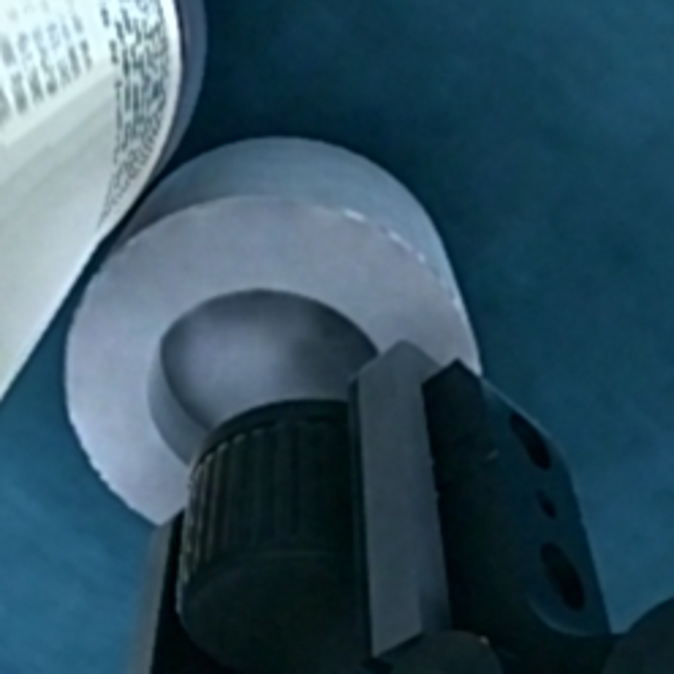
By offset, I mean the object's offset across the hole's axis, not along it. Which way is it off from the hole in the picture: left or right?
Right
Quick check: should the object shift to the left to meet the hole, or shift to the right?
It should shift to the left.
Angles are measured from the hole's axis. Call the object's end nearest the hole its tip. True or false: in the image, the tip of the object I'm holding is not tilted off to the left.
False
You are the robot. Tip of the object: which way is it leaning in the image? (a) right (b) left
b
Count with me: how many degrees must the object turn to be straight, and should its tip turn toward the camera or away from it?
12 degrees, away from the camera.
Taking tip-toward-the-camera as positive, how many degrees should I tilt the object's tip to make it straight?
-12 degrees
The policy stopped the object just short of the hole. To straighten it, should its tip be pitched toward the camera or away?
Its tip should be pitched away from the camera.
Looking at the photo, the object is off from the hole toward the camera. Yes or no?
No
